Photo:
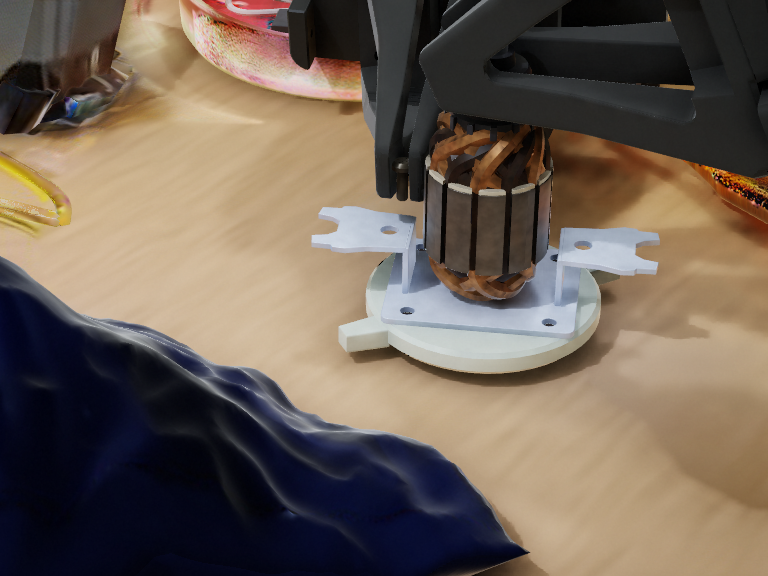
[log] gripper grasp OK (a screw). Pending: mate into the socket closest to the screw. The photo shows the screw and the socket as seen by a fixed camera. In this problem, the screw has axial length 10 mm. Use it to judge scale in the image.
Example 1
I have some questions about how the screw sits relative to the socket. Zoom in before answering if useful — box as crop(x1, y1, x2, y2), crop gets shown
crop(340, 140, 460, 260)
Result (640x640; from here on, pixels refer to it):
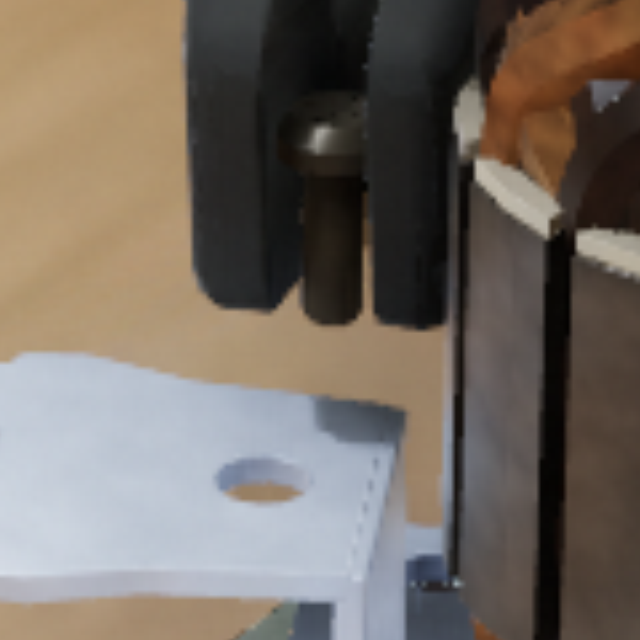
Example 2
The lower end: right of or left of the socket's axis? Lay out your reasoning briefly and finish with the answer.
Lower end at x=332, y=316, socket at x=263, y=479
Gap along the axis ≈ 7.7 mm
Pushed straight in, it lands at x=329, y=467
Its miss has a component of 65.2 px right
Scale that way ≈ 22.63 px/mm
Offset = 65.2 / 22.63 = 2.9 mm
Final answer: right
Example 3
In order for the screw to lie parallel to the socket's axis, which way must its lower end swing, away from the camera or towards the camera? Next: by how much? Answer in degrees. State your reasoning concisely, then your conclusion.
If it were straight, the screw would be seen about 60° from end-on
It's seen about 65° from end-on
Its back end leans 65 - 60 = 5° away from the camera, so its lower end points towards the camera
Final answer: 5° away
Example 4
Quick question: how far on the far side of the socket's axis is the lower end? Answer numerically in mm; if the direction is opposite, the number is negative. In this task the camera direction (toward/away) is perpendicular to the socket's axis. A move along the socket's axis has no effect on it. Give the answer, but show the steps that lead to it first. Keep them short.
Lower end at x=332, y=316, socket at x=263, y=479
Gap along the axis ≈ 7.7 mm
Pushed straight in, it lands at x=329, y=467
Its miss has a component of 12.6 px away from the camera
Scale that way ≈ 11.52 px/mm
Offset = 12.6 / 11.52 = 1.1 mm
Final answer: 1.1
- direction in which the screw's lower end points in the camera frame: [-0.01, 0.89, 0.46]
